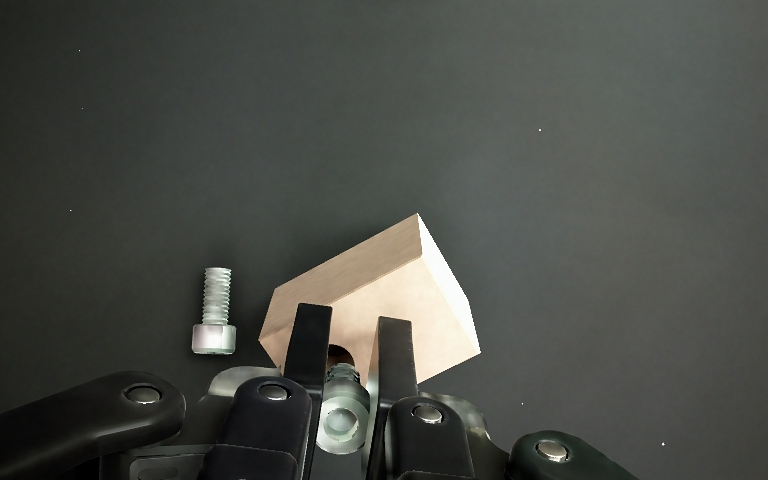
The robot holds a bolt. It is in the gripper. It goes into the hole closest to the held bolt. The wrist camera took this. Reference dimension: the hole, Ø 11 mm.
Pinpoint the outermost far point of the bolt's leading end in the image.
(340, 397)
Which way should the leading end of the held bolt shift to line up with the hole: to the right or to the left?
left
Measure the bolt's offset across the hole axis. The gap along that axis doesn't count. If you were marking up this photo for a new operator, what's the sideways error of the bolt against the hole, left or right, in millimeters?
Right, 3.0 mm
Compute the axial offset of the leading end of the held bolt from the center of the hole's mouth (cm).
0.95
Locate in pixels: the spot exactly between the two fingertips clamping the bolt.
(347, 352)
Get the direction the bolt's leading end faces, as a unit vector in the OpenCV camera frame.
[-0.04, -0.16, 0.99]
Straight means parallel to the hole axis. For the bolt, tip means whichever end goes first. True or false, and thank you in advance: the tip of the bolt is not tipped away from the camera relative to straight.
False
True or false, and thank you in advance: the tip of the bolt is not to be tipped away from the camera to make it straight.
True
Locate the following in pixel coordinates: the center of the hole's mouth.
(330, 365)
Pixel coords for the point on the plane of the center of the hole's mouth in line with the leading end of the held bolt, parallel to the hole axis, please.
(344, 359)
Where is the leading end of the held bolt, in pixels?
(342, 380)
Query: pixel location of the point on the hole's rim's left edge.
(306, 363)
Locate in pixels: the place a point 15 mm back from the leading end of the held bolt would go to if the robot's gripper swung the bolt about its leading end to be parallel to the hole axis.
(338, 418)
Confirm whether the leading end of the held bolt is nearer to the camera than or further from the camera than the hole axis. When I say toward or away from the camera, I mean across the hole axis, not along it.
nearer
